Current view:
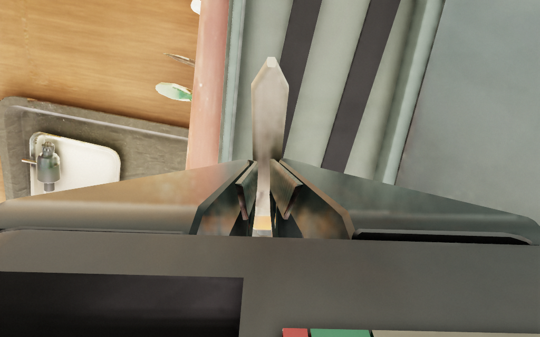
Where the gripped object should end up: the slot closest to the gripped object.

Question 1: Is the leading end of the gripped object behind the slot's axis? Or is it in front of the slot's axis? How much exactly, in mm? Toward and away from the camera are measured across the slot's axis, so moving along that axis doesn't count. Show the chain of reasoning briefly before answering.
Leading end at (263, 226), slot at (269, 231)
Gap along the axis ≈ 5.0 mm
Pushed straight in, it lands at (262, 232)
Its miss has a component of 1.1 px toward the viewer
Scale that way ≈ 1.98 px/mm
Offset = 1.1 / 1.98 = 0.6 mm
Answer: in front, 0.6 mm

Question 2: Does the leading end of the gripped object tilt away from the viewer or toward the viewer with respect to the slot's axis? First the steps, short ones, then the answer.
If it were straight, the gripped object would be seen about 30° from end-on
It's seen about 24° from end-on
Its tail end leans 30 - 24 = 6° toward the viewer, so its leading end points away from the viewer
Answer: away

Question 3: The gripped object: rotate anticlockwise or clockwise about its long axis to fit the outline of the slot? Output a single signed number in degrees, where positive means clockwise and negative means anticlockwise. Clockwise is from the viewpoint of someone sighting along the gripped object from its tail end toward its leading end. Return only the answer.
+4

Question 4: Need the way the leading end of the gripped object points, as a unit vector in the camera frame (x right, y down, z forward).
[-0.04, 0.55, 0.83]

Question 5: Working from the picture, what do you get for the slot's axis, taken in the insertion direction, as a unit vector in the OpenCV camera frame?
[-0.04, 0.64, 0.76]
